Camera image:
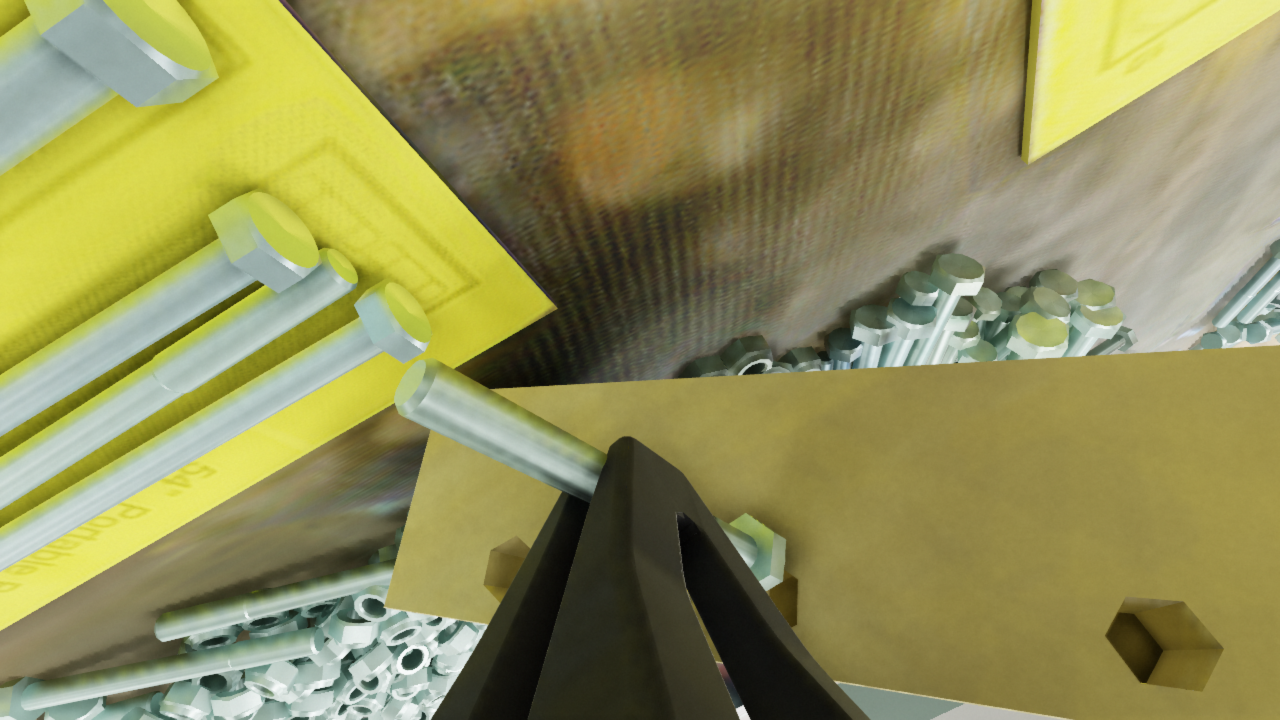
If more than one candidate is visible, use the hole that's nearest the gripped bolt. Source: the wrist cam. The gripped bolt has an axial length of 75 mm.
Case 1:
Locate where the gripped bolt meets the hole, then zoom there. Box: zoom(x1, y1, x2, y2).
zoom(540, 420, 840, 720)
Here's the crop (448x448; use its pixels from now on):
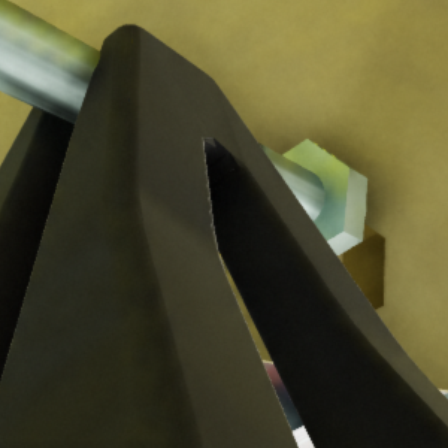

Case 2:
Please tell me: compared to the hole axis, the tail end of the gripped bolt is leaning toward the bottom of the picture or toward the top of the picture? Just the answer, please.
up

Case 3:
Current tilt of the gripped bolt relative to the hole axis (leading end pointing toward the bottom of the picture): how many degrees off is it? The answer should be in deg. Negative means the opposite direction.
+3

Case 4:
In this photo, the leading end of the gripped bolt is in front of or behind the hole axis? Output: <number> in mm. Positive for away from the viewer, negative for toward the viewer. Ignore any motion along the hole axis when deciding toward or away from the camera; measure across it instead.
+2.0

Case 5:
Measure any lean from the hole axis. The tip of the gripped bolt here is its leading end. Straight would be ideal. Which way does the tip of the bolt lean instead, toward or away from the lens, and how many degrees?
Toward the lens, 18°
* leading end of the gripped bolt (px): (323,209)
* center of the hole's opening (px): (330,265)
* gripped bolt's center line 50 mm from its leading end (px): (40,64)
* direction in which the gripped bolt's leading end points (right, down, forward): [0.65, 0.47, 0.60]
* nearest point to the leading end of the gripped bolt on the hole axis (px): (324,263)
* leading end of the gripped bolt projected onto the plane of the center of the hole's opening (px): (329,212)
